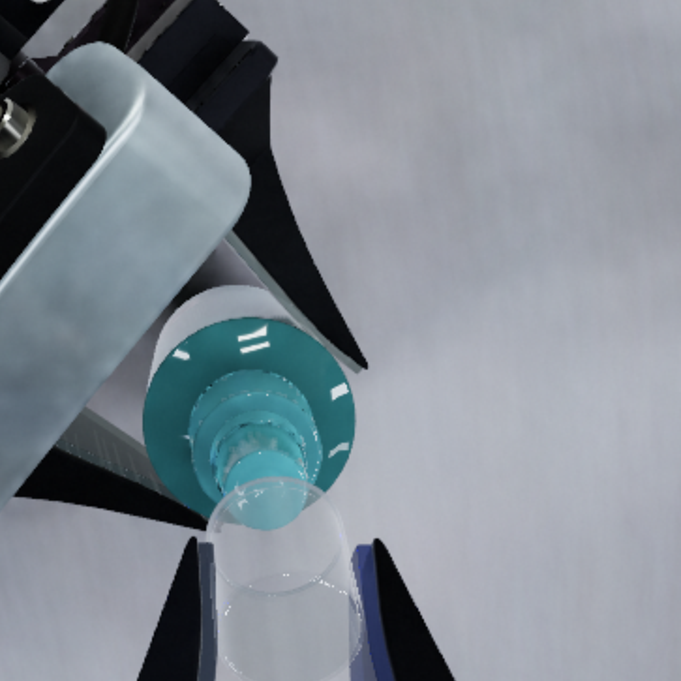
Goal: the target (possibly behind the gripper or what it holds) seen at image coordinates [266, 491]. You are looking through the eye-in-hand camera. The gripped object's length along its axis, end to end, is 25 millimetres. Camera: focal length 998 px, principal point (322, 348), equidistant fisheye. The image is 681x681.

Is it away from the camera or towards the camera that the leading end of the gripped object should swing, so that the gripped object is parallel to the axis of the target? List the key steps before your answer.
If it were straight, the gripped object would be seen about 21° from end-on
It's seen about 30° from end-on
Its rear end leans 30 - 21 = 9° away from the camera, so its leading end points towards the camera
Final answer: Away

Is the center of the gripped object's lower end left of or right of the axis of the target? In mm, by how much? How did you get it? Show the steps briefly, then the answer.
Leading end at (275, 537), target at (266, 491)
Gap along the axis ≈ 22.8 mm
Pushed straight on, it lands at (265, 489)
Its miss has a component of 0.5 px left
Scale that way ≈ 5.88 px/mm
Offset = 0.5 / 5.88 = 0.1 mm
Final answer: Left, 0.1 mm

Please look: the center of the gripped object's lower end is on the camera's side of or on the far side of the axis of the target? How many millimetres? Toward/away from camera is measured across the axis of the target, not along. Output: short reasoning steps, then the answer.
Leading end at (275, 537), target at (266, 491)
Gap along the axis ≈ 22.8 mm
Pushed straight on, it lands at (265, 489)
Its miss has a component of 2.1 px towards the camera
Scale that way ≈ 5.57 px/mm
Offset = 2.1 / 5.57 = 0.4 mm
Final answer: Camera's side, 0.4 mm
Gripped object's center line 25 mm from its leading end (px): (290, 635)
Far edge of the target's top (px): (274, 531)
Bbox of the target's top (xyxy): [223, 450, 308, 532]
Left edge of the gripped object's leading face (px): (207, 550)
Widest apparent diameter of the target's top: 85 px
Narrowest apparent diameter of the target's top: 80 px
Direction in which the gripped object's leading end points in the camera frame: [-0.12, -0.33, 0.94]
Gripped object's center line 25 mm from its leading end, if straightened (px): (290, 608)
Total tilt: 9°
